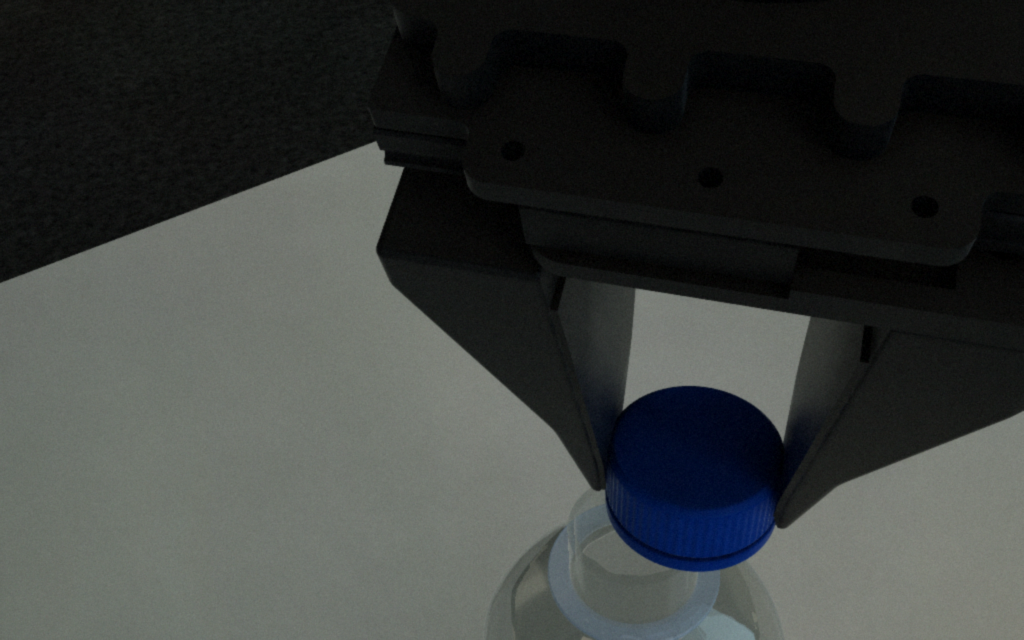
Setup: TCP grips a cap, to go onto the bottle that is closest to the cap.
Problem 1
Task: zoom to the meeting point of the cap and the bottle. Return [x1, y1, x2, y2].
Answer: [430, 260, 810, 640]
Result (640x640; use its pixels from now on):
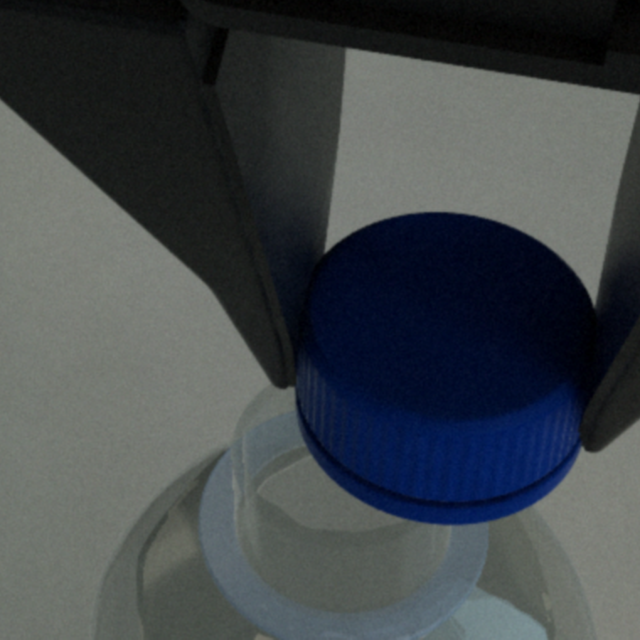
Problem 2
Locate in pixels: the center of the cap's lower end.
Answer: (438,406)
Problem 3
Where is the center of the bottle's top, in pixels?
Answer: (343,451)
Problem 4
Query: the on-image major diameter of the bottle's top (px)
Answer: 227
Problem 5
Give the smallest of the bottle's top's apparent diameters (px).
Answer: 183
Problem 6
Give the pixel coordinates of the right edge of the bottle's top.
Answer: (458,460)
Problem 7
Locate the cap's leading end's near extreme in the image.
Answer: (435,526)
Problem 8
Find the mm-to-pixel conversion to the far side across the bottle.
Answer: 7.7
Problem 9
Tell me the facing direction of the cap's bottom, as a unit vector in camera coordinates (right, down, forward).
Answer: [0.05, 0.75, 0.66]
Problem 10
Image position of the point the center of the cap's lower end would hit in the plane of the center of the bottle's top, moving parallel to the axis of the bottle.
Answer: (436,429)
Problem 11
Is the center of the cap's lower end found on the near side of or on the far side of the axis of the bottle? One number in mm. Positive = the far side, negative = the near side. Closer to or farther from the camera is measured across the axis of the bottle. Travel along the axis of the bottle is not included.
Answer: +3.9
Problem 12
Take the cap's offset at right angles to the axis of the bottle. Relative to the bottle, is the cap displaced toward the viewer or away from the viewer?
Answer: Away from the viewer
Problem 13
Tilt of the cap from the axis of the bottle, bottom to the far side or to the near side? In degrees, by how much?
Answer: 1° to the near side
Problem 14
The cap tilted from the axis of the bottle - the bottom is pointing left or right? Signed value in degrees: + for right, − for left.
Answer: -1
